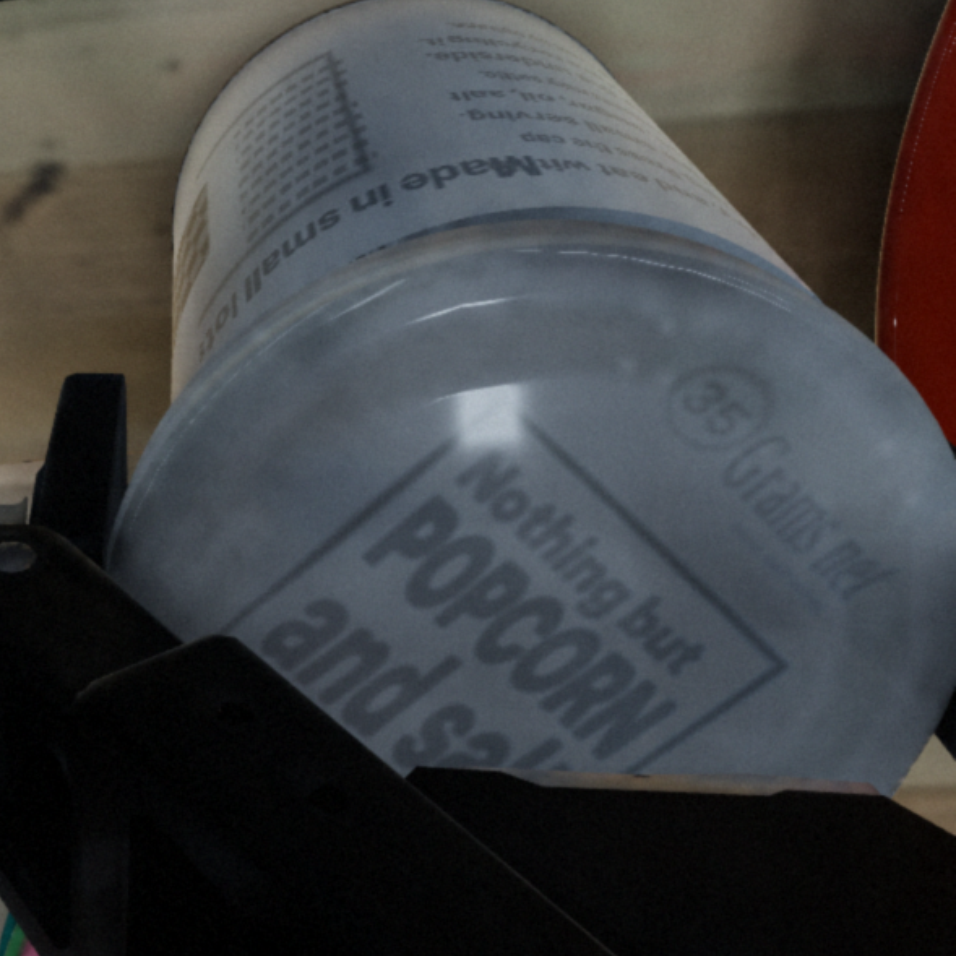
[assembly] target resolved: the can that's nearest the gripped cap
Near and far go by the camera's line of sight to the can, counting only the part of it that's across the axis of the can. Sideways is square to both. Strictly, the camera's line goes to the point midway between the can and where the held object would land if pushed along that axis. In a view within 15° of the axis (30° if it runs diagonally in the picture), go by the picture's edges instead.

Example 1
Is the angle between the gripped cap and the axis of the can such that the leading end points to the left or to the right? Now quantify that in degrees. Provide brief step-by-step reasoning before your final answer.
Leading end at [512, 596]
10 mm back along its center line: [535, 664]
If it were straight, that would be at [534, 665]
The difference has a component of 1.7 px to the right
At about 11.48 px/mm, that's 1.7 / 11.48 = 0.1 mm
Its tail end leans asin(0.1 / 10) = 1° that way, so its leading end points to the left
Answer: 1 degree left
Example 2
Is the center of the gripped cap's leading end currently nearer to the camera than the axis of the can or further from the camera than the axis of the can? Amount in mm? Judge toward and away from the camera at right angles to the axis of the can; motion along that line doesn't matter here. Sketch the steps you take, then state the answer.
Leading end at [512, 596], can at [527, 544]
Gap along the axis ≈ 11.3 mm
Pushed straight on, it lands at [490, 528]
Its miss has a component of 25.6 px nearer to the camera
Scale that way ≈ 8.2 px/mm
Offset = 25.6 / 8.2 = 3.1 mm
Answer: 3.1 mm nearer
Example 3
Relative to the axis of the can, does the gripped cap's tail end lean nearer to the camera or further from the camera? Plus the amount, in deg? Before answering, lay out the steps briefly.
Leading end at [512, 596]
10 mm back along its center line: [535, 664]
If it were straight, that would be at [534, 665]
The difference has a component of 1.1 px nearer to the camera
At about 9.13 px/mm, that's 1.1 / 9.13 = 0.1 mm
Its tail end leans asin(0.1 / 10) = 1° that way, so its leading end points further from the camera
Answer: 1 degree nearer
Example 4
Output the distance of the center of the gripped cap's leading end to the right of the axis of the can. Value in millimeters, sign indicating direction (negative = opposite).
-3.1
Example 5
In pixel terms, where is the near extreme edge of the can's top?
[421, 227]
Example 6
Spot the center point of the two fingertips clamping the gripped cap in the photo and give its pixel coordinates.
[452, 417]
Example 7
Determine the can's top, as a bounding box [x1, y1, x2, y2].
[168, 207, 906, 819]
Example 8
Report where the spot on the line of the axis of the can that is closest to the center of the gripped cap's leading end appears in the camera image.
[552, 612]
